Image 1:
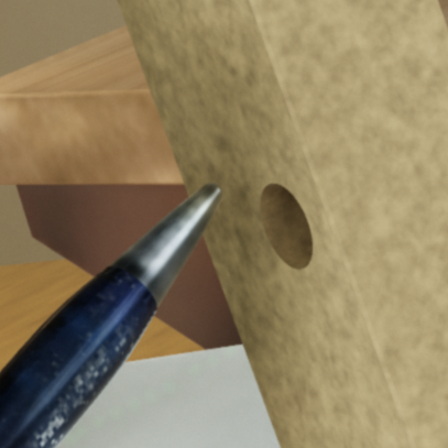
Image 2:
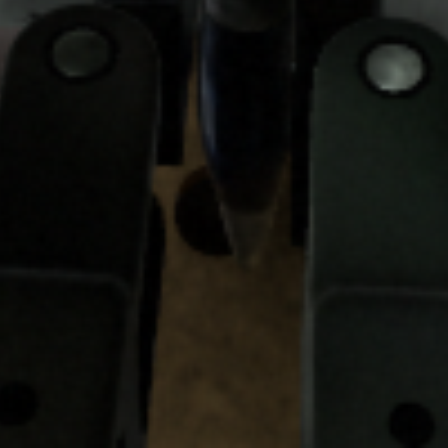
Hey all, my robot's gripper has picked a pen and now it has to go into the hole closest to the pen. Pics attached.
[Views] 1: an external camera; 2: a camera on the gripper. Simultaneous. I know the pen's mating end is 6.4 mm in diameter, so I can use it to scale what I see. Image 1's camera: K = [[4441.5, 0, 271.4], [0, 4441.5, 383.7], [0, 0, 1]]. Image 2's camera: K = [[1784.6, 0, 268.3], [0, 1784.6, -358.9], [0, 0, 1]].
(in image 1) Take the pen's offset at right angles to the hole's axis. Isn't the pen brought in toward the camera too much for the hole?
No
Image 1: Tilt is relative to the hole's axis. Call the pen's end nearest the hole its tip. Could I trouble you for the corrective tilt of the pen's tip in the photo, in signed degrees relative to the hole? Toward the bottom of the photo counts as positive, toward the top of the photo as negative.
+25°
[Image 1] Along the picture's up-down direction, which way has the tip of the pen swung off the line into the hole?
Upward
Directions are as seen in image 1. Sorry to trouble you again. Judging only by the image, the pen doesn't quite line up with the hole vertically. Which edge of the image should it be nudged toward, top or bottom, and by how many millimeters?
Bottom, 8 mm
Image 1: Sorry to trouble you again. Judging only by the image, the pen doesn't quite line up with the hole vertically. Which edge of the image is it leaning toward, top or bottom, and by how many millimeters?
Top, 8 mm
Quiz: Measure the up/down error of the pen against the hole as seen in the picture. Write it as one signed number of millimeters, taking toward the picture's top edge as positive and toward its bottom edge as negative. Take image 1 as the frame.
+8 mm
